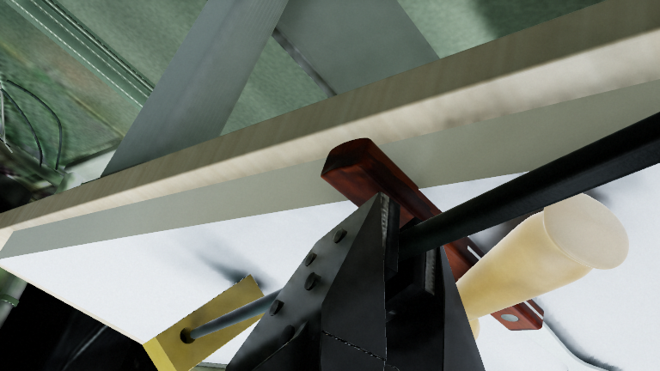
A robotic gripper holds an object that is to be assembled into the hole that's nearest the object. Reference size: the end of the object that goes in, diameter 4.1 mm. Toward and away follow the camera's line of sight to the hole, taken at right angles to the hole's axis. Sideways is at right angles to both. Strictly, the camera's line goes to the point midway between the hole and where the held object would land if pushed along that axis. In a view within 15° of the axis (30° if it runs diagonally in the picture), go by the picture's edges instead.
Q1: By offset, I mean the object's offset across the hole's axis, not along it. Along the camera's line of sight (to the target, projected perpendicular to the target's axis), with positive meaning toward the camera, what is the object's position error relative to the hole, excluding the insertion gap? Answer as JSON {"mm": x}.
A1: {"mm": -2.1}
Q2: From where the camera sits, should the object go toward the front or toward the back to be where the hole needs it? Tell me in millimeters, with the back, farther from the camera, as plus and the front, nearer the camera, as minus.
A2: -2.1 mm
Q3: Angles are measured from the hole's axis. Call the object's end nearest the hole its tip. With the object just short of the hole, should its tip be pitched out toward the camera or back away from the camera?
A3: Back away from the camera
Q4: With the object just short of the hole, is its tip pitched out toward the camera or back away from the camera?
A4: Out toward the camera
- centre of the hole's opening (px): (188, 335)
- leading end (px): (193, 334)
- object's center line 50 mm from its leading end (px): (247, 311)
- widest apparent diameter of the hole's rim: 17 px
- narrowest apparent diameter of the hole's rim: 16 px
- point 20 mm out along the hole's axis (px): (203, 327)
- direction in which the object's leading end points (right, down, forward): [-0.53, 0.34, 0.78]
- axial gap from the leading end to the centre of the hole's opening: 0.1 mm
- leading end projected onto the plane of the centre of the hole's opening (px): (193, 334)
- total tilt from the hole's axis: 4.3°
